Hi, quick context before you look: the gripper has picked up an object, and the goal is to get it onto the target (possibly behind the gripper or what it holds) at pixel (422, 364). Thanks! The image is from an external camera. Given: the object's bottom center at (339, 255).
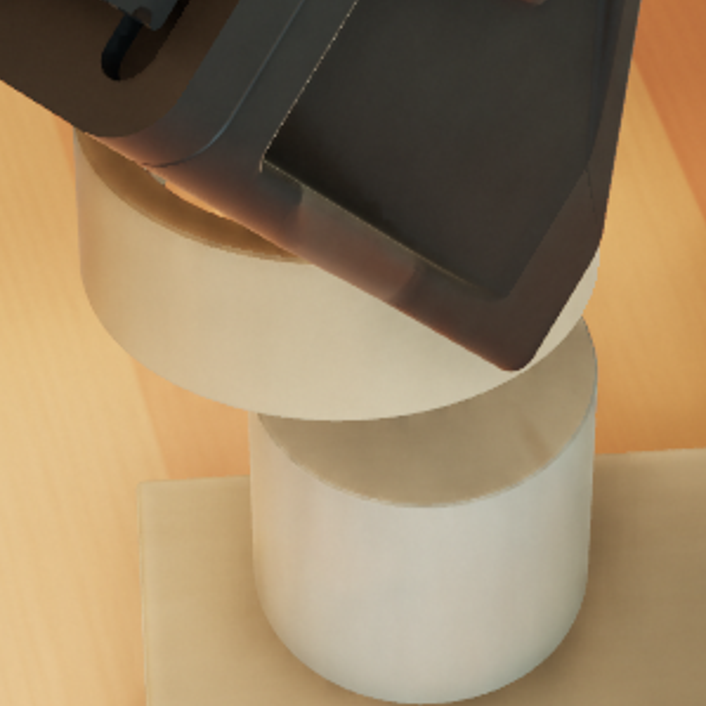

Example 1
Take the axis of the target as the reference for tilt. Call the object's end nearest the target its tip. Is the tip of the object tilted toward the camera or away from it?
toward
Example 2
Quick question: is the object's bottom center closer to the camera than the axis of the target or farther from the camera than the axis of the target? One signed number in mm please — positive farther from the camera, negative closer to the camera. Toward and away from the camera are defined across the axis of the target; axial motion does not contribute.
-6.8
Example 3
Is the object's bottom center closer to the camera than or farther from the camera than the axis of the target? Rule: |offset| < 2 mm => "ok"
Closer
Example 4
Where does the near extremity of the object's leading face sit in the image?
(338, 424)
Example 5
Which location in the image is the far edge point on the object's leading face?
(339, 101)
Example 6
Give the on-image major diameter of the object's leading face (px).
518 px
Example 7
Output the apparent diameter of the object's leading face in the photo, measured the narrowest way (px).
321 px
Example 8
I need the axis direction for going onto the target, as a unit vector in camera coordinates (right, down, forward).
[0.03, 0.68, 0.73]
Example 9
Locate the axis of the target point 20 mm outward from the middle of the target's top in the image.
(422, 207)
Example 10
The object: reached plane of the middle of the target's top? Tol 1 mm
No
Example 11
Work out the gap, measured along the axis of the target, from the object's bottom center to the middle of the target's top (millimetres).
22.3 mm
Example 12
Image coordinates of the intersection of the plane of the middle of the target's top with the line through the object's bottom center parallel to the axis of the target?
(341, 430)
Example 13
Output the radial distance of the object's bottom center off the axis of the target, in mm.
9.5 mm
